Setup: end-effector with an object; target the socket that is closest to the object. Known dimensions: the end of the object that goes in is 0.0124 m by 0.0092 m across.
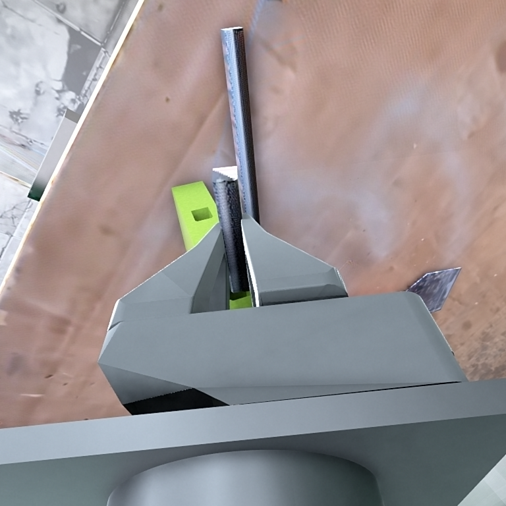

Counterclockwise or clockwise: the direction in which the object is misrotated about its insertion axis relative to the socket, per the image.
clockwise

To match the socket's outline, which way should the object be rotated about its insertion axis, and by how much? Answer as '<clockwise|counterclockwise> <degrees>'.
counterclockwise 16

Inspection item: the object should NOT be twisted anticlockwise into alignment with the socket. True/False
False

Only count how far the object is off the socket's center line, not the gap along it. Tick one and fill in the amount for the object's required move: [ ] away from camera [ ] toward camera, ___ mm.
Toward camera, 2 mm

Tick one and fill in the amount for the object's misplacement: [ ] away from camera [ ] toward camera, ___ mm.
Away from camera, 2 mm

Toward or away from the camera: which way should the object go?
Toward the camera

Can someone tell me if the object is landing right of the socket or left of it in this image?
It's landing right of it.
